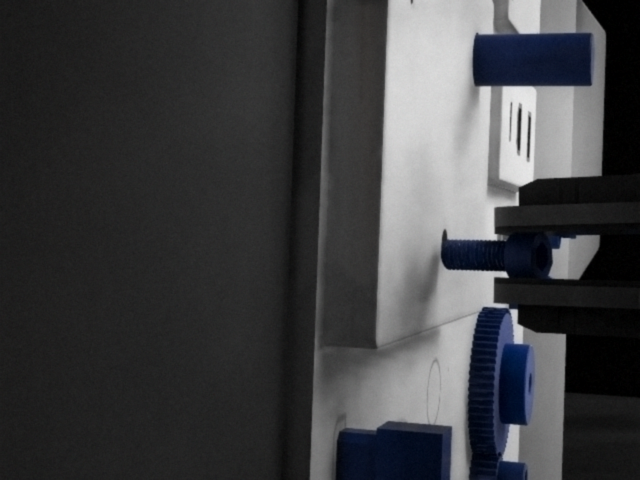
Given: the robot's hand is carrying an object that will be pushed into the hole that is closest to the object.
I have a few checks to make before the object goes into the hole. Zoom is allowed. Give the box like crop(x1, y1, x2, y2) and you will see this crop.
crop(410, 190, 580, 360)
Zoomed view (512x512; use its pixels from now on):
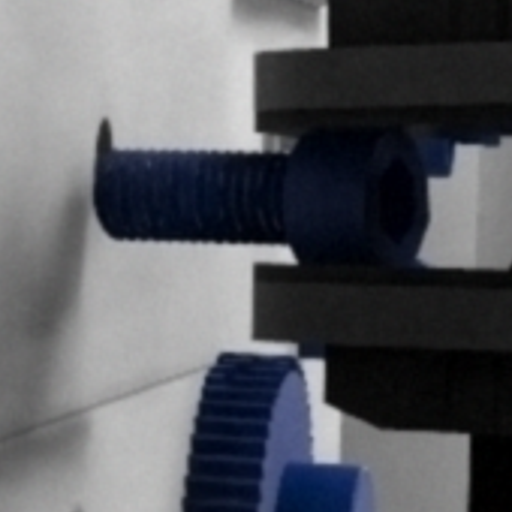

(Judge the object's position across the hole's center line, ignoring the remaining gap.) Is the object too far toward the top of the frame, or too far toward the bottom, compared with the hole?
Too far toward the bottom

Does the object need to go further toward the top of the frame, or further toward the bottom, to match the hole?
Further toward the top

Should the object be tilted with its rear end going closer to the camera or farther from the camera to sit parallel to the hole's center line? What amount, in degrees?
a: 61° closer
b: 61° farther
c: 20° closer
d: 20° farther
d

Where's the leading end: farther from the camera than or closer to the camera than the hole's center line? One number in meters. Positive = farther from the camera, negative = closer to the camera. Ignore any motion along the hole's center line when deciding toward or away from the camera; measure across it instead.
-0.010

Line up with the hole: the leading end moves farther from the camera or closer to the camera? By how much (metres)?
0.010 m farther

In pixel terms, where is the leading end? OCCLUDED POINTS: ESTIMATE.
x=114, y=194

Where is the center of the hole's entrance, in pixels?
x=104, y=167

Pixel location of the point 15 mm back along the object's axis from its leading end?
x=263, y=198

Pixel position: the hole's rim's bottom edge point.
x=102, y=216

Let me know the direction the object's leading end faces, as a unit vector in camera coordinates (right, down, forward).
[-0.80, -0.01, 0.59]

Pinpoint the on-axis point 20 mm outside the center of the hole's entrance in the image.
x=320, y=175

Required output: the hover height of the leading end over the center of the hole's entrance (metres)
0.003

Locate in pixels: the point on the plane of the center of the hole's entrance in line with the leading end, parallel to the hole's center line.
x=83, y=193

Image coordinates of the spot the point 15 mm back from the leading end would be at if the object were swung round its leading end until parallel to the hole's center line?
x=281, y=201
